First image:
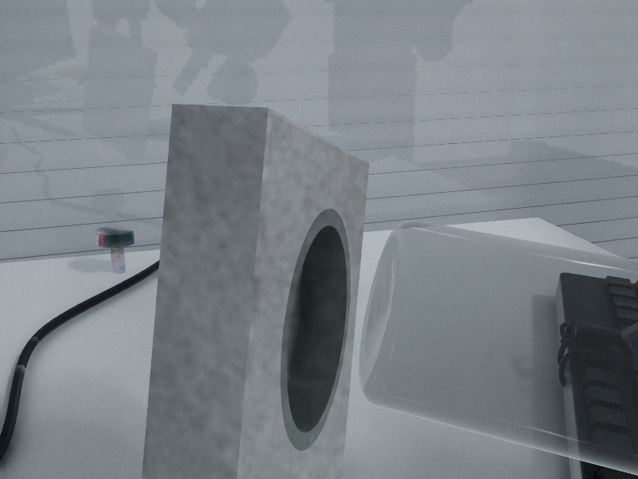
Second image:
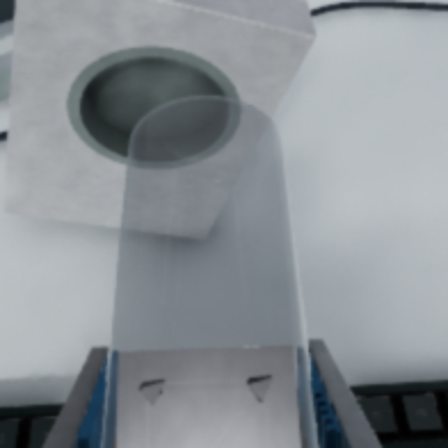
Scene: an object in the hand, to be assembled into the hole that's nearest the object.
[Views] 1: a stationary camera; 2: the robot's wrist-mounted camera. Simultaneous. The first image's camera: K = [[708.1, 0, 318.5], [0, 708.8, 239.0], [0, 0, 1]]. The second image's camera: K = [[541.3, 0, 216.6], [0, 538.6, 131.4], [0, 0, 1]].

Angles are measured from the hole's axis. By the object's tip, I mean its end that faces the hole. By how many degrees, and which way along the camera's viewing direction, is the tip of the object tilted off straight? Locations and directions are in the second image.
6° toward the camera
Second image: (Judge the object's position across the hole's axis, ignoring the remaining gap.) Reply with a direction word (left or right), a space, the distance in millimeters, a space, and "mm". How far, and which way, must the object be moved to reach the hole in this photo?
left 21.3 mm
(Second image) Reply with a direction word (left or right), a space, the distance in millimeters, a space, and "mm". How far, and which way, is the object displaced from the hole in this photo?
right 21.3 mm
